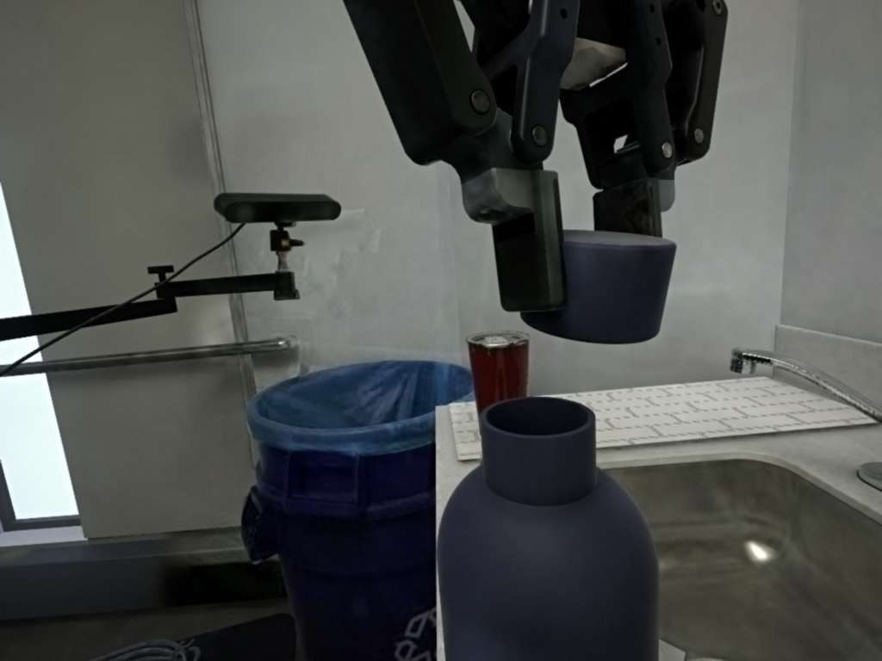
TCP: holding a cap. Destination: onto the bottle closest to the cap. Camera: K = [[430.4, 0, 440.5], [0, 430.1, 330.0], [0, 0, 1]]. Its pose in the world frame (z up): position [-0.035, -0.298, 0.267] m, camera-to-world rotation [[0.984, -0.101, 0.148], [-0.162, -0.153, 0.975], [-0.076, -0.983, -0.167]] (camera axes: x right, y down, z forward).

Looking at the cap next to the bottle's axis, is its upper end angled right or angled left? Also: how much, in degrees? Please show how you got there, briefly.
Leading end at (586, 322)
20 mm back along its center line: (595, 260)
If it were straight, that would be at (585, 259)
The difference has a component of 9.7 px right
At about 3.41 px/mm, that's 9.7 / 3.41 = 2.8 mm
Its upper end leans asin(2.8 / 20) = 8° that way, so its leading end points left
Final answer: 8° right

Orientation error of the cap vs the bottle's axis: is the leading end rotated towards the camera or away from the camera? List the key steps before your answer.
If it were straight, the cap would be seen about 80° from end-on
It's seen about 74° from end-on
Its upper end leans 80 - 74 = 6° towards the camera, so its leading end points away from the camera
Final answer: Away

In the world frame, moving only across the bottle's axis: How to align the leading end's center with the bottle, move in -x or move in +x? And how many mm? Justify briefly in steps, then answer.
Move right ≈ -16.6 mm, along [0.91, -0.41, 0.00]
Move away from the camera ≈ -8.5 mm, along [0.41, 0.91, 0.00]
x: -16.6 × 0.91 + -8.5 × 0.41 = -18.6 mm
Final answer: 18.6 mm -x

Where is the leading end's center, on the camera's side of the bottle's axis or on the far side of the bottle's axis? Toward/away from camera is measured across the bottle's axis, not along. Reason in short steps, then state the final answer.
Leading end at (586, 322), bottle at (535, 414)
Gap along the axis ≈ 28.5 mm
Pushed straight on, it lands at (587, 406)
Its miss has a component of 9.2 px away from the camera
Scale that way ≈ 1.09 px/mm
Offset = 9.2 / 1.09 = 8.4 mm
Final answer: Far side

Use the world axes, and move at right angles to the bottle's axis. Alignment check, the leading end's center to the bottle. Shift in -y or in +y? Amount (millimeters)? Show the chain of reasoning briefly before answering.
Move right ≈ -16.6 mm, along [0.91, -0.41, 0.00]
Move away from the camera ≈ -8.5 mm, along [0.41, 0.91, 0.00]
y: -16.6 × -0.41 + -8.5 × 0.91 = -0.9 mm
Final answer: 0.9 mm -y

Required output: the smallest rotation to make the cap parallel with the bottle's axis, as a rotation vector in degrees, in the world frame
[-10, -5, 0]

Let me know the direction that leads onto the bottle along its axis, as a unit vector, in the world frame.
[0.00, 0.00, -1.00]

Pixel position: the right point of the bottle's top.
(596, 416)

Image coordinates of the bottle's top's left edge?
(479, 413)

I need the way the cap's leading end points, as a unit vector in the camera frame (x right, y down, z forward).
[-0.03, 0.95, 0.32]

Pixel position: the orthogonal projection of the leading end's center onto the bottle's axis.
(532, 328)
